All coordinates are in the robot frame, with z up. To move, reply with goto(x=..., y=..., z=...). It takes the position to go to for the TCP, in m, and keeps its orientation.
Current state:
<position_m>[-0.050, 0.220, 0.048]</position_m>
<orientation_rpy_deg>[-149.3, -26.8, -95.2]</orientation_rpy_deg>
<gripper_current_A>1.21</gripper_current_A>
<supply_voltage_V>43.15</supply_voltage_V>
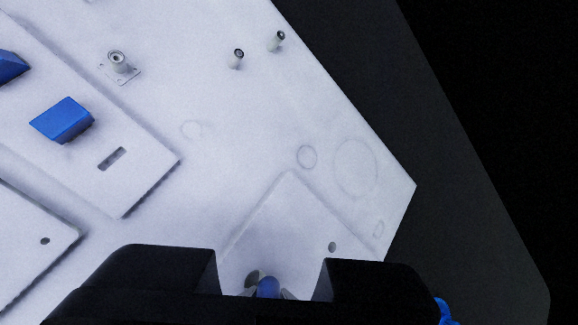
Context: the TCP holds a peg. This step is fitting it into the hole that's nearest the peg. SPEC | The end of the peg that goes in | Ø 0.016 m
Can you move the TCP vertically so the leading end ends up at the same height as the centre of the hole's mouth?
goto(x=-0.050, y=0.220, z=0.041)

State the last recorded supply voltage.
43.15 V
